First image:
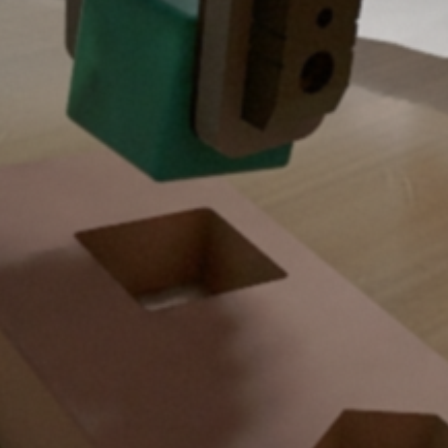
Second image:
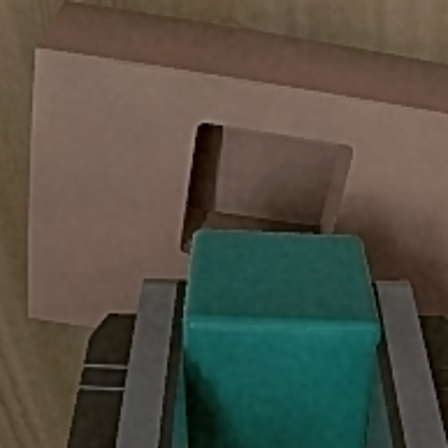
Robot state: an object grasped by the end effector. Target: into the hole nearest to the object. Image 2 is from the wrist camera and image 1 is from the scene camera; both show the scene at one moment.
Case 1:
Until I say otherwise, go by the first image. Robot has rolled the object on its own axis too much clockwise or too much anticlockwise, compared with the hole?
anticlockwise
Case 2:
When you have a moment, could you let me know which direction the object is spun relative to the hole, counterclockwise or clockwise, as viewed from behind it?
Counterclockwise
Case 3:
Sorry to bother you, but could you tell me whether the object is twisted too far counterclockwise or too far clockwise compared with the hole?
Counterclockwise
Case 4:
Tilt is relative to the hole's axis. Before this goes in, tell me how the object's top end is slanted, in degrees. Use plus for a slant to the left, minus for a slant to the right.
-6°
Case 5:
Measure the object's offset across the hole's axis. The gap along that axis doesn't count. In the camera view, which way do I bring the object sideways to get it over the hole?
To the right
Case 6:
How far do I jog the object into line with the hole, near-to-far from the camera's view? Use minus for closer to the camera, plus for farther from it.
+4 mm
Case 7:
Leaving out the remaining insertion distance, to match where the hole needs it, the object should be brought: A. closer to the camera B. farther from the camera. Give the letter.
B
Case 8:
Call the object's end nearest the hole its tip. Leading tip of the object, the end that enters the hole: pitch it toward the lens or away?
Away
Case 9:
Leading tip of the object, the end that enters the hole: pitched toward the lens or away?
Toward the lens
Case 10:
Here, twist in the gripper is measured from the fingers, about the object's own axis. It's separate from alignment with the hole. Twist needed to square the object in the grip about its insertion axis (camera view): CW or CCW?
CCW
